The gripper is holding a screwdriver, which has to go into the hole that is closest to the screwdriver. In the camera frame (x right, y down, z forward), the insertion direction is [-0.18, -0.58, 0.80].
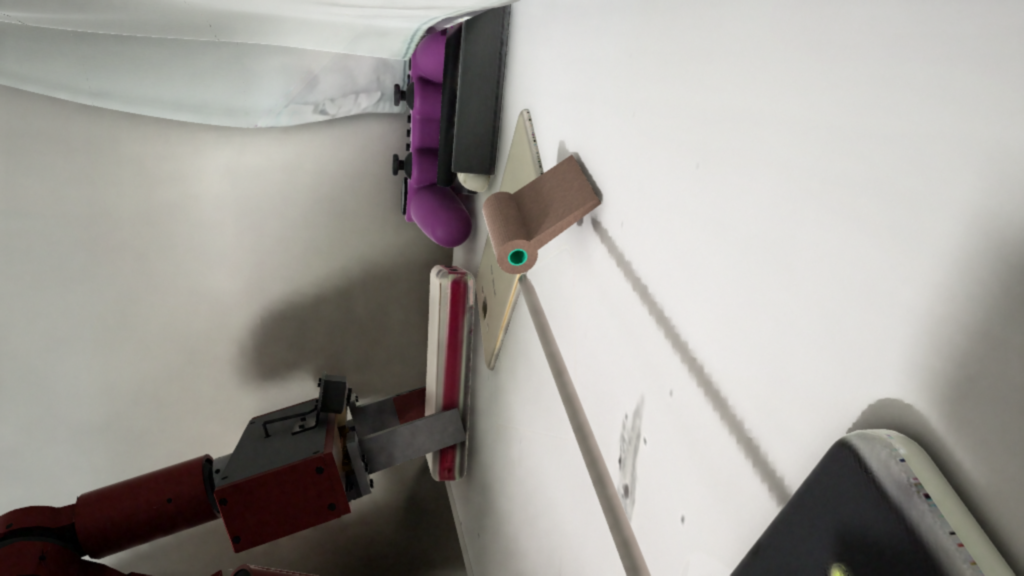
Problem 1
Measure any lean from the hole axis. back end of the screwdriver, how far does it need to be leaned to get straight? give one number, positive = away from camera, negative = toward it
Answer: +4°

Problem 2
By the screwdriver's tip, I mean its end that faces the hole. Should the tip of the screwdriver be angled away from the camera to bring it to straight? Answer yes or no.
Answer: no

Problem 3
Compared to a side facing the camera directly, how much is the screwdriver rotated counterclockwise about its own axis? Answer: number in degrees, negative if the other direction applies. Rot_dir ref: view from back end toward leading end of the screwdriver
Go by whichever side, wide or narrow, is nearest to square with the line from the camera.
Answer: 17

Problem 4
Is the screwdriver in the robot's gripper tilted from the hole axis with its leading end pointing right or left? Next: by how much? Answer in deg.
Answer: 1° left
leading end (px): (522, 274)
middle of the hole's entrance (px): (517, 257)
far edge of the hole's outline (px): (519, 263)
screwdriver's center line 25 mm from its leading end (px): (536, 311)
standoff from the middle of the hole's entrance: 12.3 mm
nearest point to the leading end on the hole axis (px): (523, 275)
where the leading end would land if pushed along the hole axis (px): (516, 256)
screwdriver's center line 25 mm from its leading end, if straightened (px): (536, 316)
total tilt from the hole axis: 5°
